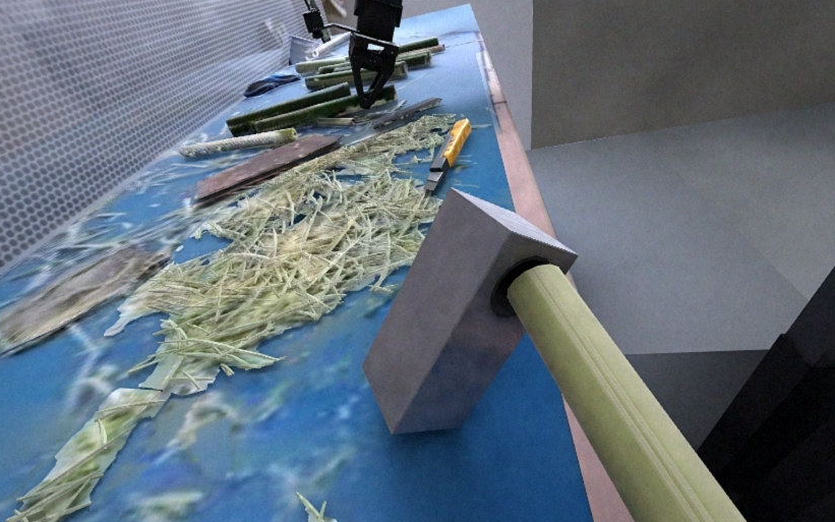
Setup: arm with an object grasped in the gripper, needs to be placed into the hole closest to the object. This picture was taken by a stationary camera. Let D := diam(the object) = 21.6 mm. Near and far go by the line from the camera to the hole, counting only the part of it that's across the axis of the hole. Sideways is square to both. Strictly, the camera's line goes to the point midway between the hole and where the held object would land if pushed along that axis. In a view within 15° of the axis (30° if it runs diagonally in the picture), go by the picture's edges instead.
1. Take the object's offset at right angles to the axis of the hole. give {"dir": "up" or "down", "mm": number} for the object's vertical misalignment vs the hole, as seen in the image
{"dir": "up", "mm": 4}
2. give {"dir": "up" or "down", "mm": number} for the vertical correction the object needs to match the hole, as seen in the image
{"dir": "down", "mm": 4}
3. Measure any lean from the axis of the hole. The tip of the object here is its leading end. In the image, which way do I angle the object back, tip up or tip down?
Tip down
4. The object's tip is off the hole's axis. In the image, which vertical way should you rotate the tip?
Down
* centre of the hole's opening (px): [521, 288]
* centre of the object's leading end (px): [533, 285]
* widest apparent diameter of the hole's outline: 67 px
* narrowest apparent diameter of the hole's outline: 38 px
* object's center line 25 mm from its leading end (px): [570, 340]
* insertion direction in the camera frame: [-0.41, -0.54, 0.73]
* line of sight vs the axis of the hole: 55 deg
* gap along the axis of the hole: 3 mm
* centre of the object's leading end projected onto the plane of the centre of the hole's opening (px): [528, 280]
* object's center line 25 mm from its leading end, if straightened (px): [584, 327]
